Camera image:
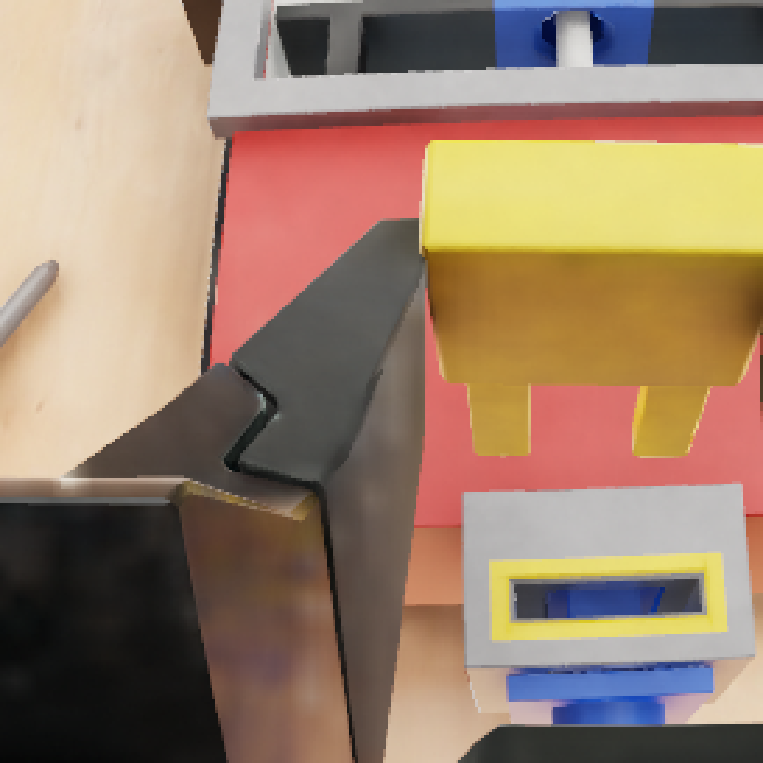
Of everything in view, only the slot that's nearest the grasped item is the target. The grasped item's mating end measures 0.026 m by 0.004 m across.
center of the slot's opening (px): (608, 596)
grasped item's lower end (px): (580, 451)
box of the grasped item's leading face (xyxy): [481, 440, 678, 461]
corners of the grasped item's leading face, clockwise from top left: (482, 440), (677, 442), (678, 461), (481, 459)
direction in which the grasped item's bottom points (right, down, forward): [0.01, 0.44, 0.90]
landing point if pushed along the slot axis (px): (574, 521)
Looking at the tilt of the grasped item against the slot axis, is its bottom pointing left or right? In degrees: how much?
0 deg
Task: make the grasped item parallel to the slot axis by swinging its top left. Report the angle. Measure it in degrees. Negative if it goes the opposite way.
0
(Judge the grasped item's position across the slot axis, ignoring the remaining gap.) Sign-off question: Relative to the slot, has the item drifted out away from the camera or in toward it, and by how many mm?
Out away from the camera, 10.6 mm
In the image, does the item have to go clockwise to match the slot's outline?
No.
